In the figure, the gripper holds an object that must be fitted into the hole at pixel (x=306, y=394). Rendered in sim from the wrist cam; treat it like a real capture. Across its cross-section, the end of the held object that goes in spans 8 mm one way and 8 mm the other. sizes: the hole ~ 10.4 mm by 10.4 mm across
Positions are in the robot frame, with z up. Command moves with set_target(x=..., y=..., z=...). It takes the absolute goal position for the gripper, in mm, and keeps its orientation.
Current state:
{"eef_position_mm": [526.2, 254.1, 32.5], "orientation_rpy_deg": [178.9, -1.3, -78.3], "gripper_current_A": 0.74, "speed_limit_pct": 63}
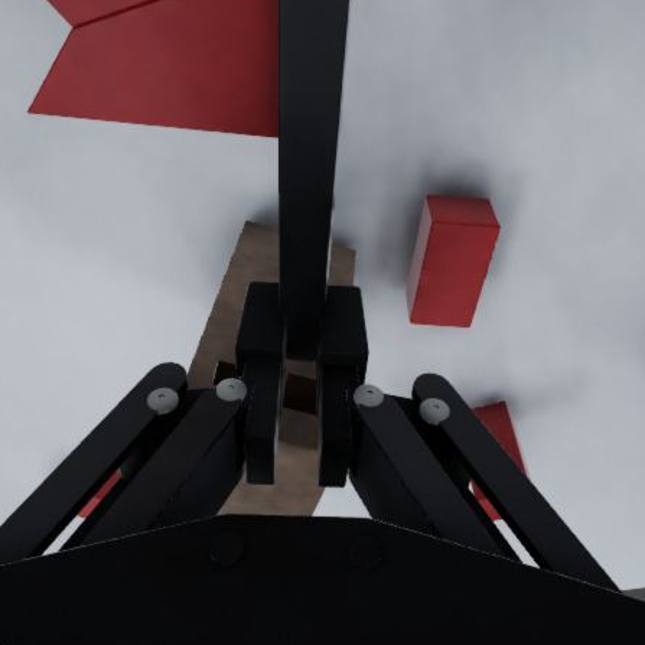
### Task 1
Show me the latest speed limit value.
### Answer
63%
